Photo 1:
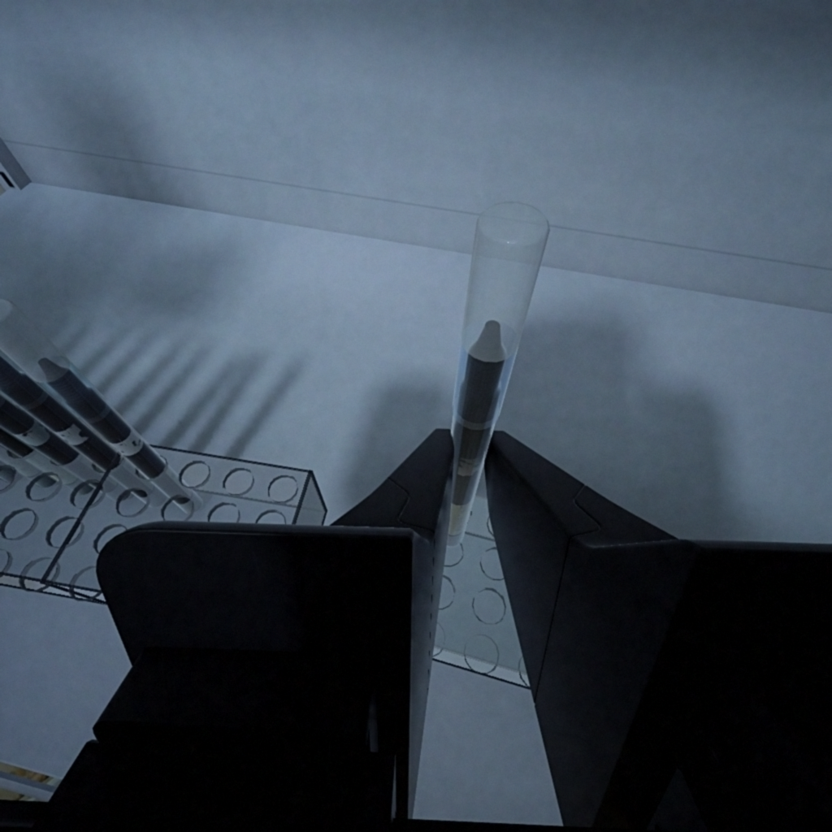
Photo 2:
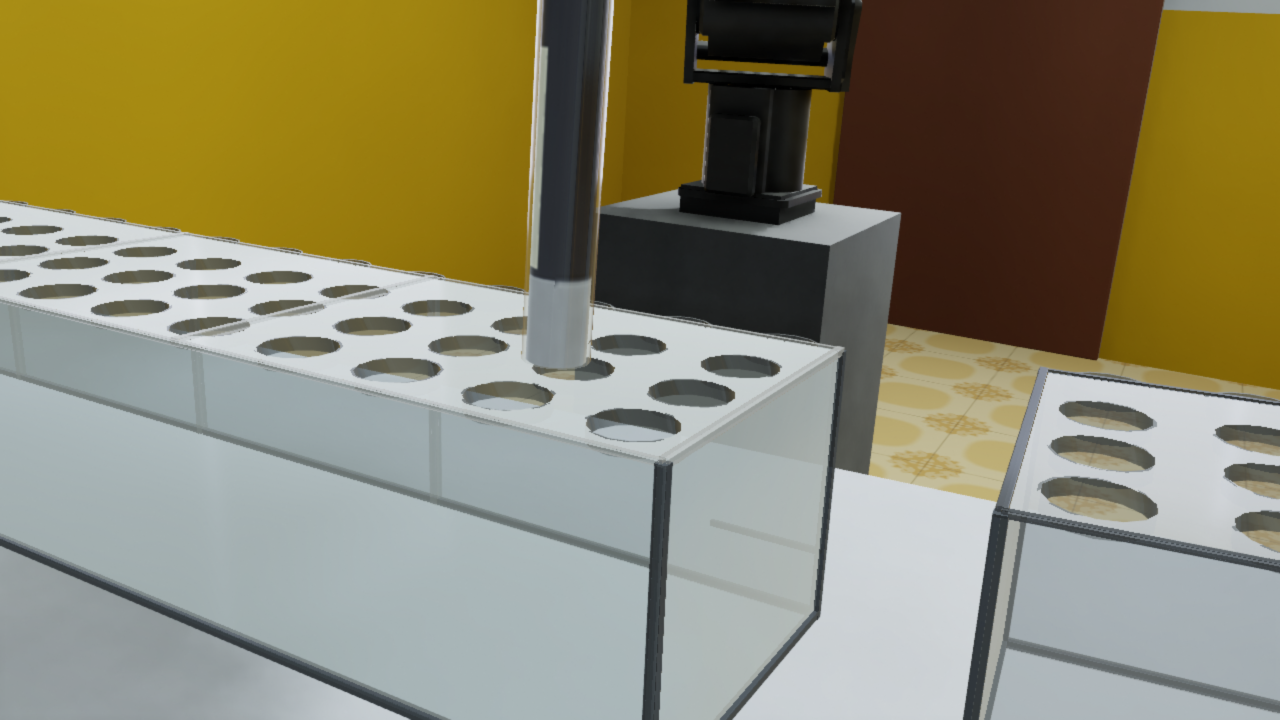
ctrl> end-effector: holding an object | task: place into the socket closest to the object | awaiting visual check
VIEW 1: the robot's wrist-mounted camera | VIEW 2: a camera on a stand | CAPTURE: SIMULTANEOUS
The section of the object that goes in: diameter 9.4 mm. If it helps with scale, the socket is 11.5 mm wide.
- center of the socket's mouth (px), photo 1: (447, 550)
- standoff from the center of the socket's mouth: 3 mm
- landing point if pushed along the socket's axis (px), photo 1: (450, 537)
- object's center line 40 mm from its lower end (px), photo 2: (572, 57)
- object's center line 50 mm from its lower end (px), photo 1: (461, 480)
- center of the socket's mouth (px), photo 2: (573, 368)
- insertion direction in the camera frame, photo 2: [-0.06, 0.96, 0.29]
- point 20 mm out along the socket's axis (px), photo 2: (579, 228)
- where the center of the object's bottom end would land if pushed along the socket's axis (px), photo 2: (555, 377)
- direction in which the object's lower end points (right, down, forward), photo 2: [-0.08, 0.95, 0.30]
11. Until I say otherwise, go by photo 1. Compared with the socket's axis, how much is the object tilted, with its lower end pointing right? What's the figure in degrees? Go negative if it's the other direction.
1
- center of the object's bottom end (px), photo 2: (555, 359)
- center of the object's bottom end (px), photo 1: (450, 535)
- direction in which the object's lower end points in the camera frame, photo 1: [0.00, 0.55, 0.84]
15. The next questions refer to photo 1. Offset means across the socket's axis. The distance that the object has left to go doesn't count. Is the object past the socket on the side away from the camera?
Yes
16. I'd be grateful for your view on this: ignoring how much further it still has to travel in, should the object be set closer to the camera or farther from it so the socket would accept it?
closer
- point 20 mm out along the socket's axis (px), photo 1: (452, 533)
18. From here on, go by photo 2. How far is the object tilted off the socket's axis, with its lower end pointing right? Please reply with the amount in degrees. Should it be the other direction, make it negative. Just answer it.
-1
